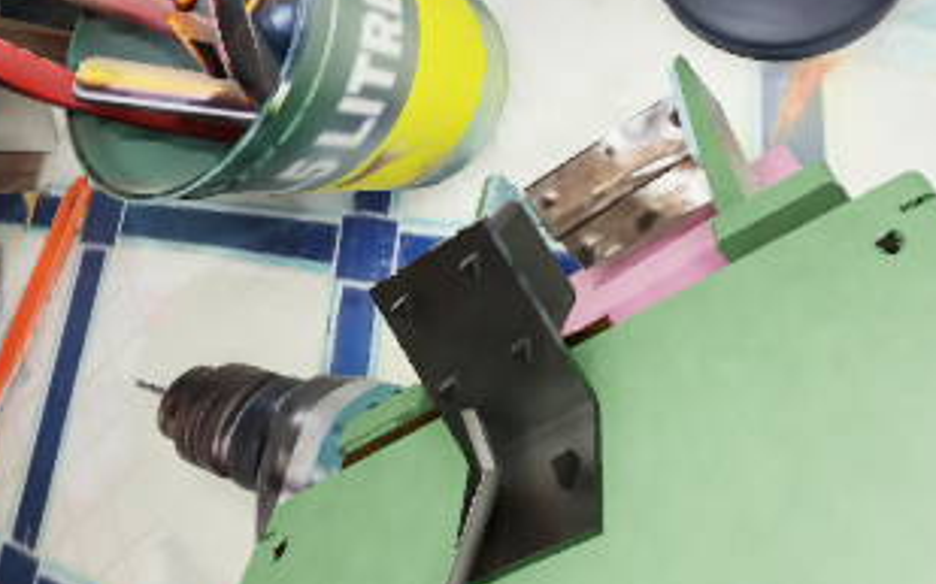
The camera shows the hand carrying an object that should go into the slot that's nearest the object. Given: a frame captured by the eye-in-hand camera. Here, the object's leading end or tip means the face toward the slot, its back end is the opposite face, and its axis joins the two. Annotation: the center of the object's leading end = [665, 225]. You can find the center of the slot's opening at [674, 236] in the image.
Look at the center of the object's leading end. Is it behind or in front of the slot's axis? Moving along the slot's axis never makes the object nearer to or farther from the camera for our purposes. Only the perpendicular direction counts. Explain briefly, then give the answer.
Leading end at [665, 225], slot at [674, 236]
Gap along the axis ≈ 9.5 mm
Pushed straight in, it lands at [681, 246]
Its miss has a component of 11.5 px toward the viewer
Scale that way ≈ 1.49 px/mm
Offset = 11.5 / 1.49 = 7.7 mm
Answer: in front
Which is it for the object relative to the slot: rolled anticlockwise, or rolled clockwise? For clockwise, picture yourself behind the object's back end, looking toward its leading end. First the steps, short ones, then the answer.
Across its leading end, its midline runs from [585, 270] to [752, 177]
Matched to the slot, that would run from [584, 275] to [751, 174]
So it's rolled about 4° clockwise
Answer: clockwise
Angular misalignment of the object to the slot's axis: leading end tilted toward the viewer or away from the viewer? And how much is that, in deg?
1 degree toward
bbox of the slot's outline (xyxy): [592, 184, 761, 287]
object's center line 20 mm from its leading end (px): [633, 181]
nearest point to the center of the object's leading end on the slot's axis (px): [659, 217]
